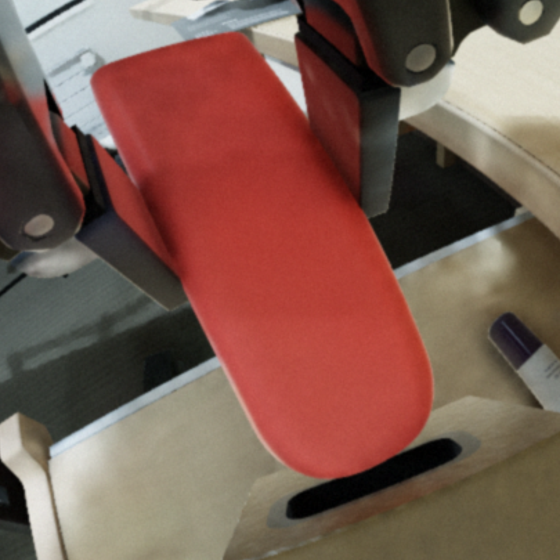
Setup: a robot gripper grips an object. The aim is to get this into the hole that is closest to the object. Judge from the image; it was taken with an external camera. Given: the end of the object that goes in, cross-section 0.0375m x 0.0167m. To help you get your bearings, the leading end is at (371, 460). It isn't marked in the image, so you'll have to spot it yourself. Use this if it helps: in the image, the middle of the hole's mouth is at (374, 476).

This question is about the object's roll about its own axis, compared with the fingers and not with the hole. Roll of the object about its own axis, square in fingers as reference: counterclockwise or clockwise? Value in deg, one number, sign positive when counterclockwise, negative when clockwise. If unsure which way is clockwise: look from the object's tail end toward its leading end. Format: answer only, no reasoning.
15.7
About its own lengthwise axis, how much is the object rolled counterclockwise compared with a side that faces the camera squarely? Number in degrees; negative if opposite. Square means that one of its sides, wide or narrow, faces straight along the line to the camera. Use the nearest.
18.9
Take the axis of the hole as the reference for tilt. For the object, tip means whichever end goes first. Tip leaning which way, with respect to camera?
Toward the camera.
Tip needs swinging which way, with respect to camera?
Away from the camera.
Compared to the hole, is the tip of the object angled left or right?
Right.
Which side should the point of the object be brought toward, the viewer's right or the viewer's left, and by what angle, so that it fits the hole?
The viewer's left, 2.8°
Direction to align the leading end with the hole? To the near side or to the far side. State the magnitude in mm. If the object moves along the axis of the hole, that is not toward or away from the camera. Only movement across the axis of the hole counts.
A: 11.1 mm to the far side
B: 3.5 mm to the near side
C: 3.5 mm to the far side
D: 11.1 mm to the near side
C
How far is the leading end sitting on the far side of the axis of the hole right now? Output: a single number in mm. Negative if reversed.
-3.5
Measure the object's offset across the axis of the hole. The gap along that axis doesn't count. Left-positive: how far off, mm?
-0.6 mm
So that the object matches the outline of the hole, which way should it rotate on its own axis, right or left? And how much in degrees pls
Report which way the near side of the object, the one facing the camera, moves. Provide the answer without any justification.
left, 14.7 degrees
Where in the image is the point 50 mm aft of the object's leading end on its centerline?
(266, 232)
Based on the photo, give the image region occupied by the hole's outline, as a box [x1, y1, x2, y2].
[286, 438, 461, 519]
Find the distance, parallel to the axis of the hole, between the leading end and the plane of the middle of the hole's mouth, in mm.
4.5 mm
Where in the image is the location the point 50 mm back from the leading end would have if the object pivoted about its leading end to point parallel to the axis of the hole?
(275, 222)
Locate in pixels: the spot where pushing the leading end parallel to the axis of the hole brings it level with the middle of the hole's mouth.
(378, 481)
